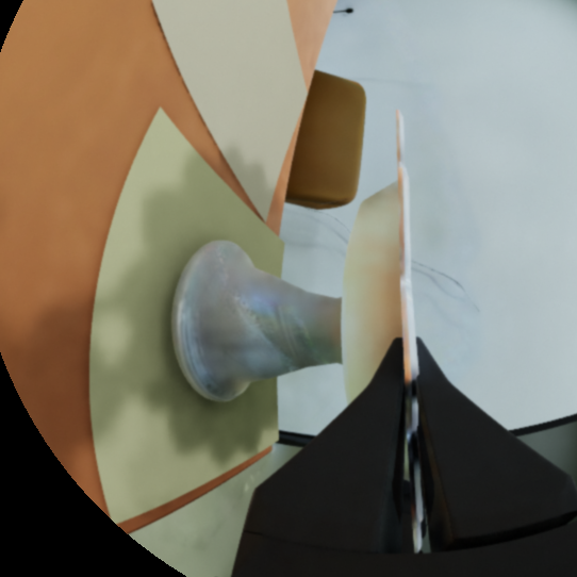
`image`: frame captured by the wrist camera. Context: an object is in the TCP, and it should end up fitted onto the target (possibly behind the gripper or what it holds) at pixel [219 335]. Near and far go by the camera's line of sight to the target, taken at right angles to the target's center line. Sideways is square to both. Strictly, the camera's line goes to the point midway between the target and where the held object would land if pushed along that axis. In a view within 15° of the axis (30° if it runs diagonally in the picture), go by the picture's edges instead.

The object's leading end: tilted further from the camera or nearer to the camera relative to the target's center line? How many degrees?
nearer, 1°
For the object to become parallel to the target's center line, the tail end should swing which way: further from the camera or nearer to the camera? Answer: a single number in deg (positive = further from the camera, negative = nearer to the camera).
-1
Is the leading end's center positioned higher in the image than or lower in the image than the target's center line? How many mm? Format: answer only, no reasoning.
higher, 13 mm
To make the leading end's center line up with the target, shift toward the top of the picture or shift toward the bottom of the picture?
down
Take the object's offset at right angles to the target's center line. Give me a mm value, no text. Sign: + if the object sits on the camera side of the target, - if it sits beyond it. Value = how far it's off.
12
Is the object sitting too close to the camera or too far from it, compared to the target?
Too close
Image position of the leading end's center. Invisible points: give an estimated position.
(223, 321)
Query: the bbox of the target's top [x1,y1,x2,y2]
[112, 105, 285, 526]
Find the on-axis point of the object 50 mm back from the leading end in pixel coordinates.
(273, 326)
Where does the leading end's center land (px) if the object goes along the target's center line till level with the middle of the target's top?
(213, 319)
